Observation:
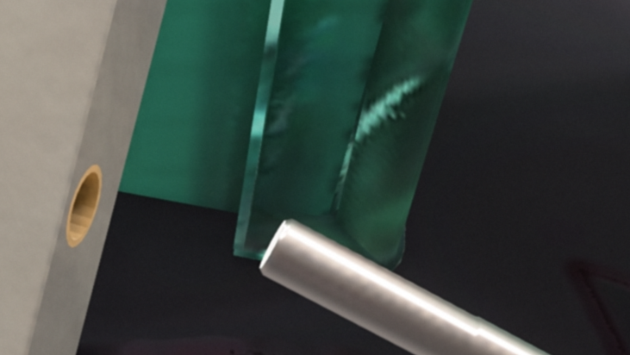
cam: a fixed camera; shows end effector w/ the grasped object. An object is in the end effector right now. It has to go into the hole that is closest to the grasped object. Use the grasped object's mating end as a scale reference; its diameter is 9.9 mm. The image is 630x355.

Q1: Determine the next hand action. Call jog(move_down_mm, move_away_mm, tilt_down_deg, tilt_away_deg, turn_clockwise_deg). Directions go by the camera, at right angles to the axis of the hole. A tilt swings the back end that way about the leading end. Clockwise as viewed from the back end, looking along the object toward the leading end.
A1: jog(2.9, 0.5, -11, -12, 0)
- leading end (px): (272, 244)
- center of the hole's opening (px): (84, 206)
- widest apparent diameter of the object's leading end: 62 px
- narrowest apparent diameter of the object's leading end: 6 px
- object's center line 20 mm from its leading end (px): (382, 302)
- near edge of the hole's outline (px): (73, 203)
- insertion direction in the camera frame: [-0.95, -0.29, 0.09]
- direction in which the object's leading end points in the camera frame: [-0.88, -0.46, -0.12]
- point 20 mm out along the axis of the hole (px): (202, 241)
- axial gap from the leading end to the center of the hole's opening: 30.9 mm
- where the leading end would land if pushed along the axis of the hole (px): (88, 188)
